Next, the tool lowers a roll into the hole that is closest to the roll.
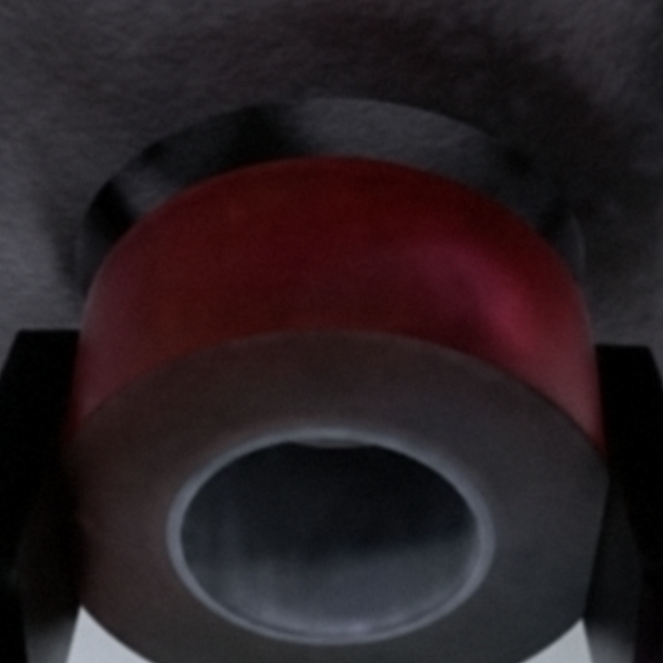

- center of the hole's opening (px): (332, 278)
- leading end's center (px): (337, 356)
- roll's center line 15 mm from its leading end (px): (335, 463)
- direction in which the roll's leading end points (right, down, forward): [0.01, -0.64, 0.77]
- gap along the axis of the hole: 10.3 mm
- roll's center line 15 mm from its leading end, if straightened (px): (340, 481)
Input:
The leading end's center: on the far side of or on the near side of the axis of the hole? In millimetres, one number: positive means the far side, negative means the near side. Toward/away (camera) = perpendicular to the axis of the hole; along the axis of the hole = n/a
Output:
0.1
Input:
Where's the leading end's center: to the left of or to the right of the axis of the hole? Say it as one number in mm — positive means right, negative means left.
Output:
0.4
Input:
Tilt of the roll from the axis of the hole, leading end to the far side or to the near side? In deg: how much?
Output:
10.8 degrees to the far side
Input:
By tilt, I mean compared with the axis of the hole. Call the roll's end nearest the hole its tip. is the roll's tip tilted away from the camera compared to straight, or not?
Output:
yes
